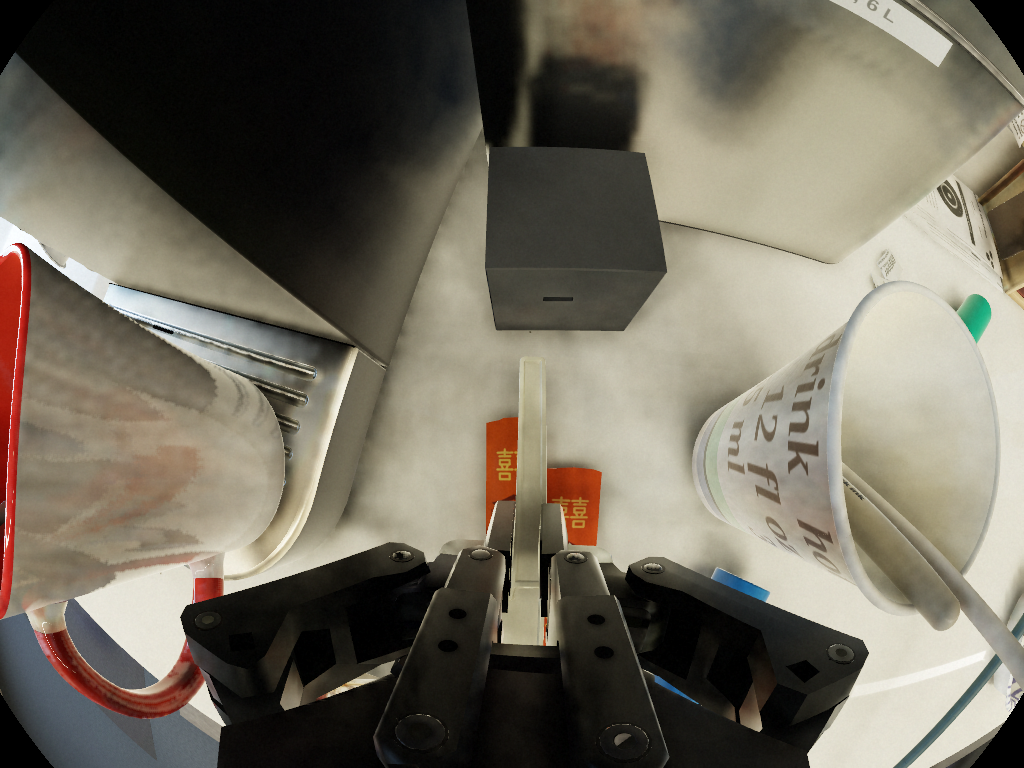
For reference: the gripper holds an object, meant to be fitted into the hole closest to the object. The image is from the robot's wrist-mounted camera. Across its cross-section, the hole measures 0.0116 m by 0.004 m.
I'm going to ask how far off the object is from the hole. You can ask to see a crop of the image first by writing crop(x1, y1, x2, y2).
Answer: crop(460, 260, 690, 490)
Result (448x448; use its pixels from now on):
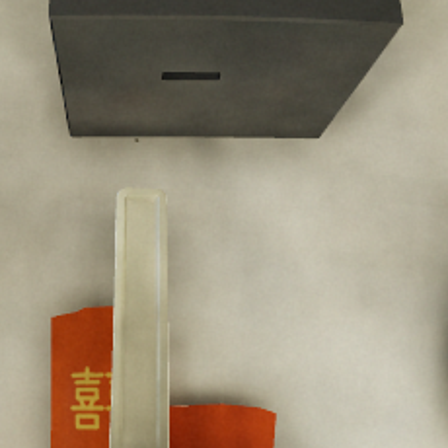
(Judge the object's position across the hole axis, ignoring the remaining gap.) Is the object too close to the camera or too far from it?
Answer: Too far
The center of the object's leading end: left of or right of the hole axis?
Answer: Left
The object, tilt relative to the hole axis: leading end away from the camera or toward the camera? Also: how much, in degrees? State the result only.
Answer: Away, 1.3°
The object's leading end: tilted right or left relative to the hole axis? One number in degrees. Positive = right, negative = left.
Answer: 0.9
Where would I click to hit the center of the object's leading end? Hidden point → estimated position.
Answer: (141, 190)
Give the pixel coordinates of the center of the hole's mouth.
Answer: (191, 76)
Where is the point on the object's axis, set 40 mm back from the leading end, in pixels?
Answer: (139, 402)
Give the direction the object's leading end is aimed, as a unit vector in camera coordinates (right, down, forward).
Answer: [0.02, -0.98, 0.22]
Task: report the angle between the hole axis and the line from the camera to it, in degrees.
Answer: 67.0°
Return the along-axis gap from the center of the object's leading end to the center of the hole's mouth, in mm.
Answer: 22.5 mm
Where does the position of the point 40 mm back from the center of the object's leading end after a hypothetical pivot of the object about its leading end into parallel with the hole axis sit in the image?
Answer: (142, 402)
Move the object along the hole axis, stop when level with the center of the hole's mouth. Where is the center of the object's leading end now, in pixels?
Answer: (140, 80)
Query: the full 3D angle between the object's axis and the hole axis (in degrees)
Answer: 1.6°
